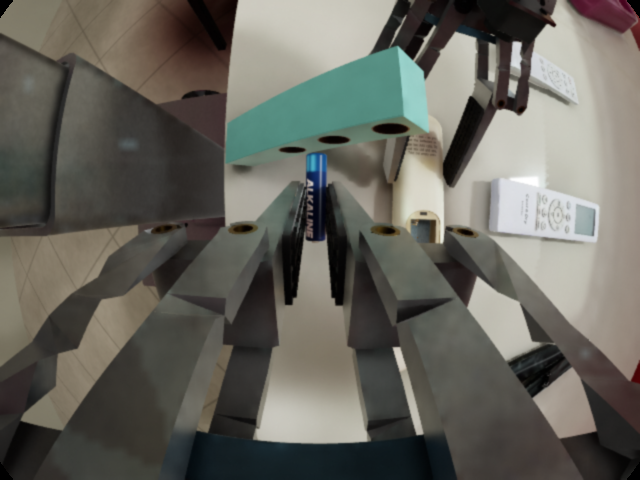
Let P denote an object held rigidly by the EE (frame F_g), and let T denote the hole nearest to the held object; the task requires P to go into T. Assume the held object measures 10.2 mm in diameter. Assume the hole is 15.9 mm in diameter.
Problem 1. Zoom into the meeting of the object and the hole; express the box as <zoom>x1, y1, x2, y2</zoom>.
<zoom>270, 90, 390, 210</zoom>
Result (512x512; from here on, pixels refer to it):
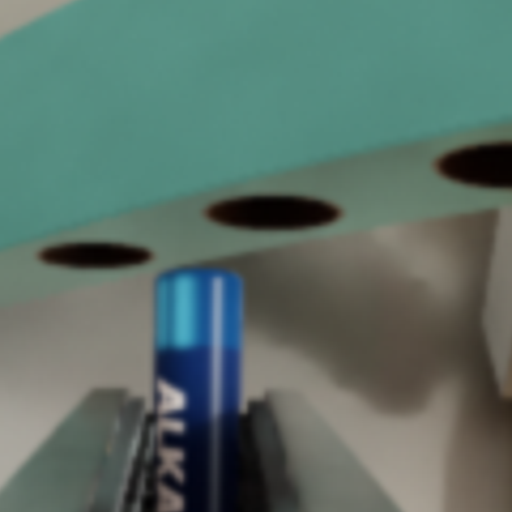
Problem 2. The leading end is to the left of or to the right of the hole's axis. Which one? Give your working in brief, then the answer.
Leading end at (199, 274), hole at (273, 213)
Gap along the axis ≈ 8.4 mm
Pushed straight in, it lands at (199, 206)
Its miss has a component of 73.7 px to the left
Scale that way ≈ 8.39 px/mm
Offset = 73.7 / 8.39 = 8.8 mm
So: Left
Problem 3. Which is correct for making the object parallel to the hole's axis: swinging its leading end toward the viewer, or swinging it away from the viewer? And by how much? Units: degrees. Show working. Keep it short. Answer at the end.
If it were straight, the object would be seen about 78° from end-on
It's seen about 79° from end-on
Its tail end leans 79 - 78 = 1° away from the viewer, so its leading end points toward the viewer
So: 1 degree away
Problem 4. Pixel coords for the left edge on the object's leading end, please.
(155, 274)
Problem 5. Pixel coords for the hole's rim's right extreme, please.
(339, 215)
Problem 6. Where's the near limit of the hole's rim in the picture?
(275, 195)
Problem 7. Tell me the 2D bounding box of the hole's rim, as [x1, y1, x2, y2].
[207, 196, 339, 229]
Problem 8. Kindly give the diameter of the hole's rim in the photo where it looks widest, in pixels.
131
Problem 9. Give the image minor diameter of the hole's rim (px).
33
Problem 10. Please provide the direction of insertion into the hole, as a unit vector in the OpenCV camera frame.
[0.01, -0.99, -0.11]
